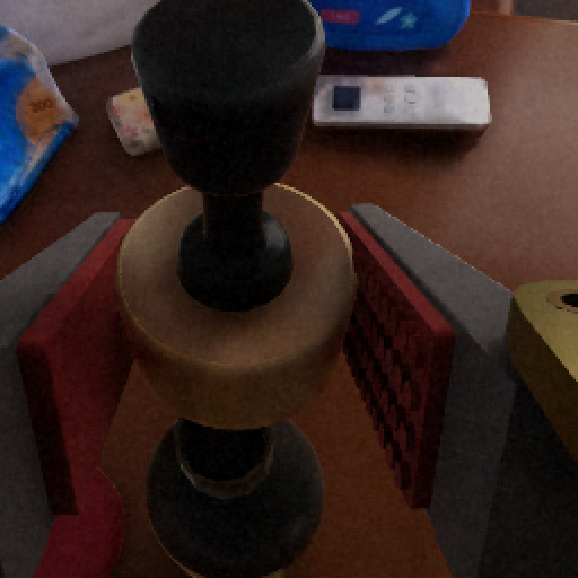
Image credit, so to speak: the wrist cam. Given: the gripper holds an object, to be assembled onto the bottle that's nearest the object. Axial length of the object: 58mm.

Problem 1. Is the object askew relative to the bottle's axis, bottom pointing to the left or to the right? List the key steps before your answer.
Bottom at x=237, y=338
50 mm back along its center line: x=229, y=100
If it were straight, that would be at x=214, y=116
The difference has a component of 17.7 px to the right
At about 9.34 px/mm, that's 17.7 / 9.34 = 1.9 mm
Its top leans asin(1.9 / 50) = 2° that way, so its bottom points to the left
So: Left

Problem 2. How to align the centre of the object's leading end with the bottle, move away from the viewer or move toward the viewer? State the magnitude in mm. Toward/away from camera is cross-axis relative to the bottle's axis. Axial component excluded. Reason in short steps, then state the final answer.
Bottom at x=237, y=338, bottle at x=222, y=436
Gap along the axis ≈ 79.6 mm
Pushed straight on, it lands at x=249, y=460
Its miss has a component of 28.0 px toward the viewer
Scale that way ≈ 3.1 px/mm
Offset = 28.0 / 3.1 = 9.0 mm
So: Away, 9.0 mm

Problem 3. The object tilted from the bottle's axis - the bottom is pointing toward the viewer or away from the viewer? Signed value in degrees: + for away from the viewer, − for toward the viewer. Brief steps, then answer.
If it were straight, the object would be seen about 28° from end-on
It's seen about 31° from end-on
Its top leans 31 - 28 = 3° away from the viewer, so its bottom points toward the viewer
So: -3

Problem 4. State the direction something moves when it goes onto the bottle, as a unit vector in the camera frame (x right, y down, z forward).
[0.07, 0.44, 0.89]

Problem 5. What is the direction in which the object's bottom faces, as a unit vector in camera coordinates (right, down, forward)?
[0.04, 0.48, 0.87]

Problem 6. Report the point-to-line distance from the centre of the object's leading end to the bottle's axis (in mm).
11.4 mm

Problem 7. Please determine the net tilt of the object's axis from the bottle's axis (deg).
3 degrees
